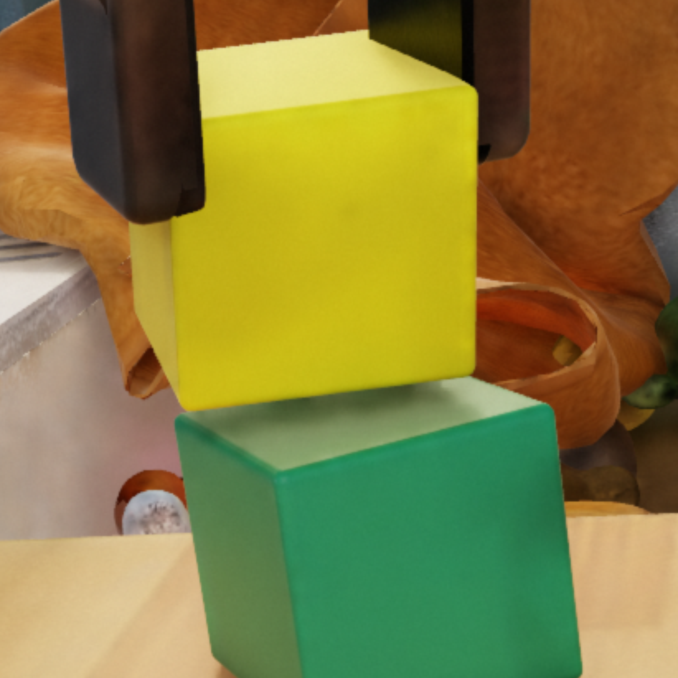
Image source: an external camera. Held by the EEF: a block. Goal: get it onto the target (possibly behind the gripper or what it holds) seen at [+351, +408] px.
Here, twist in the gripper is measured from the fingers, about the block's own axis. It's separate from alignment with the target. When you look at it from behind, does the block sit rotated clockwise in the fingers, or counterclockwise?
clockwise
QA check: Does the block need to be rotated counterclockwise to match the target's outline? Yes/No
Yes
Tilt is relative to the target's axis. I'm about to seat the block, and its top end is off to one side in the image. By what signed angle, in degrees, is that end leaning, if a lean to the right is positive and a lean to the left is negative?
6°
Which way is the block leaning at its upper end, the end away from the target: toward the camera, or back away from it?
Toward the camera
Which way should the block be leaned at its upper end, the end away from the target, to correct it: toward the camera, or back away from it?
Back away from it
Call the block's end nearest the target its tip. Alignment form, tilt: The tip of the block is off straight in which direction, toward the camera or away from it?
The tip is off straight by 8° away from the camera.
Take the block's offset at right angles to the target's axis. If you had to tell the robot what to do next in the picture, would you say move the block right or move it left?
I'd say move it right.
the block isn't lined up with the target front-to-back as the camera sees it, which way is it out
back, away from the camera
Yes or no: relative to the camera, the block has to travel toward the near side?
Yes
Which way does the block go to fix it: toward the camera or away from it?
Toward the camera, 6 mm.
